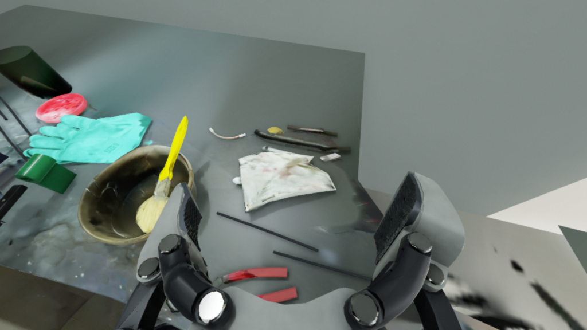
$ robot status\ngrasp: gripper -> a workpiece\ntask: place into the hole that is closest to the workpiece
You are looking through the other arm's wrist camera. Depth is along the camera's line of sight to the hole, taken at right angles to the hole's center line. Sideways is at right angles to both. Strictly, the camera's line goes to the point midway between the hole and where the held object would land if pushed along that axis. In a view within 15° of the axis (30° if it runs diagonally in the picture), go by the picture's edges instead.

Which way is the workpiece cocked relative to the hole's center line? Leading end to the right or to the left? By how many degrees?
0 degrees
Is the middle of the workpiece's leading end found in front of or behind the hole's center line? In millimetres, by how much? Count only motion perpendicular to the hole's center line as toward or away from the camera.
Hard to tell from this view: somewhere between 14.0 mm in front and 9.0 mm behind. I'd look again from closer, or from another side.
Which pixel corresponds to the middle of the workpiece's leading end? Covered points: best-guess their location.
(21, 185)
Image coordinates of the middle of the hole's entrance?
(27, 179)
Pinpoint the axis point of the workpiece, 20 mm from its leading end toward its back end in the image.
(12, 196)
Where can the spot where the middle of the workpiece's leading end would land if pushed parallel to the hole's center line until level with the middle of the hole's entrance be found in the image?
(26, 179)
